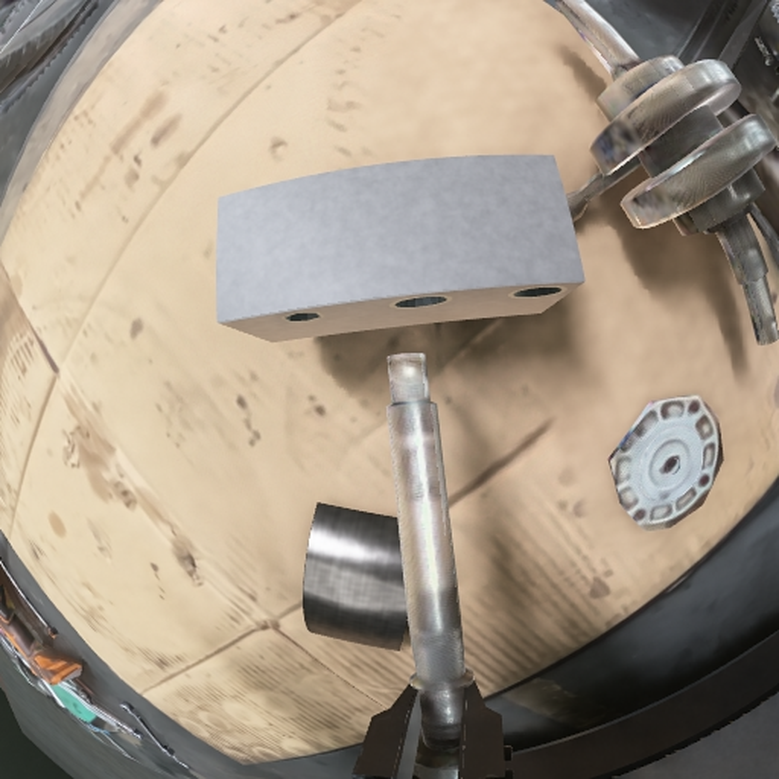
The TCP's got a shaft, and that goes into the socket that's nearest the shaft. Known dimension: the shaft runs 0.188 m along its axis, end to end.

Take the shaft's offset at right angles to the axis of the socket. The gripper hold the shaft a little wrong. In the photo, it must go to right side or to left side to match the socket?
Right side
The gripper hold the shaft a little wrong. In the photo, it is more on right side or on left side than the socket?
Left side
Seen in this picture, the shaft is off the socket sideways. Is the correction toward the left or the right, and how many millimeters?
Toward the right, 7 mm
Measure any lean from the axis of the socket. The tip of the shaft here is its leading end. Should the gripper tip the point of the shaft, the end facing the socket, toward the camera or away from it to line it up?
Toward the camera
